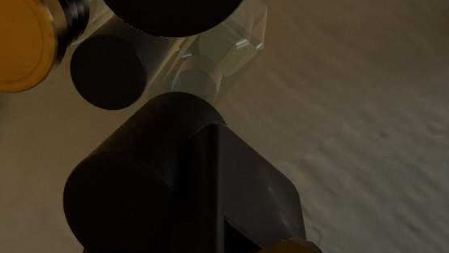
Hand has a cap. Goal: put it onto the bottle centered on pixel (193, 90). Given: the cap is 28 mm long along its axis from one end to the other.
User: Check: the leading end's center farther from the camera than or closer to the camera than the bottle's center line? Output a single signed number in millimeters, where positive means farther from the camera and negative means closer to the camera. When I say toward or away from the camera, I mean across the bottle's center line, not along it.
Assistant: -8.2
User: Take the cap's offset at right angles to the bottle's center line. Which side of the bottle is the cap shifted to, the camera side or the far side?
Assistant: The camera side, 8.2 mm.
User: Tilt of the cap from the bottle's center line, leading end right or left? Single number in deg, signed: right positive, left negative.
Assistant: 8
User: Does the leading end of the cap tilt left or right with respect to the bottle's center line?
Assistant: right
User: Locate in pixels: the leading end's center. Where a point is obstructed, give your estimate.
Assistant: (181, 140)
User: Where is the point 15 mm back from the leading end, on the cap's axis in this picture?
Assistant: (152, 176)
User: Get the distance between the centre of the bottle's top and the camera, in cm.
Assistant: 13.5 cm
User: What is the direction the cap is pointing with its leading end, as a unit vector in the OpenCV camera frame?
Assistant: [0.31, -0.37, 0.88]
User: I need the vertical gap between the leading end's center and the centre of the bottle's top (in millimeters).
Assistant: 41.6
